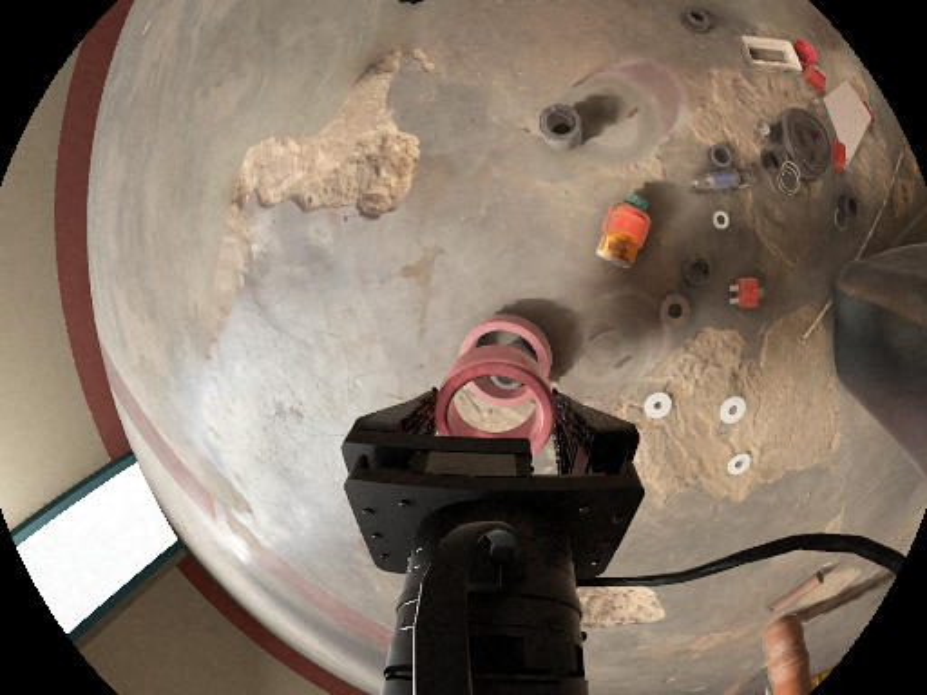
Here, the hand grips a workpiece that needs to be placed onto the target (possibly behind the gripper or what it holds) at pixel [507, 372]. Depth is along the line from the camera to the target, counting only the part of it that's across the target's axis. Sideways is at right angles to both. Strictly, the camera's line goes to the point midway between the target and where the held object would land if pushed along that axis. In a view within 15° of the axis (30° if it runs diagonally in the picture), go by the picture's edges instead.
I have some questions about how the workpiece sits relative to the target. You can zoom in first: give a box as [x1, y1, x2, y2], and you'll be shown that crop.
[390, 320, 580, 510]
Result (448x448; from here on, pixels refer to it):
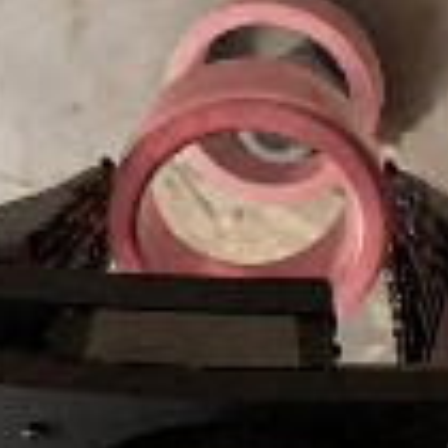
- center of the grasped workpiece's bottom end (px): (249, 179)
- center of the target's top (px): (278, 123)
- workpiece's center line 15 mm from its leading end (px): (249, 206)
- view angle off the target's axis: 26.2 degrees
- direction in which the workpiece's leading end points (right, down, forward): [0.09, -0.32, 0.94]
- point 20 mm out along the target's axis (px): (263, 150)
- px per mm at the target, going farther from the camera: 2.9
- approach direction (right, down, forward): [0.33, -0.32, 0.89]

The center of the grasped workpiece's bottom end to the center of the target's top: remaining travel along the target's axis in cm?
Unclear from this far: roughly 3.2 to 5.8 cm. A closer look would settle it.
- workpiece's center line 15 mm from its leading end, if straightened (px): (235, 205)
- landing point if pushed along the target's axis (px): (279, 124)

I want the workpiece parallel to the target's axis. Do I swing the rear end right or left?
left

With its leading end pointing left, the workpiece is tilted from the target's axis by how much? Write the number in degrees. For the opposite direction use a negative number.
12.6

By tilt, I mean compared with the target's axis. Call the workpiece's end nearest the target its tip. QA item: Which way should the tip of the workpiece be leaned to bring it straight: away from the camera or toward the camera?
The tip should be leaned 6.5° toward the camera.

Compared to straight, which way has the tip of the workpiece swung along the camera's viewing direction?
Away from the camera

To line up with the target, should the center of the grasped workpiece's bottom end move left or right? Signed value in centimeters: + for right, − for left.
-0.1
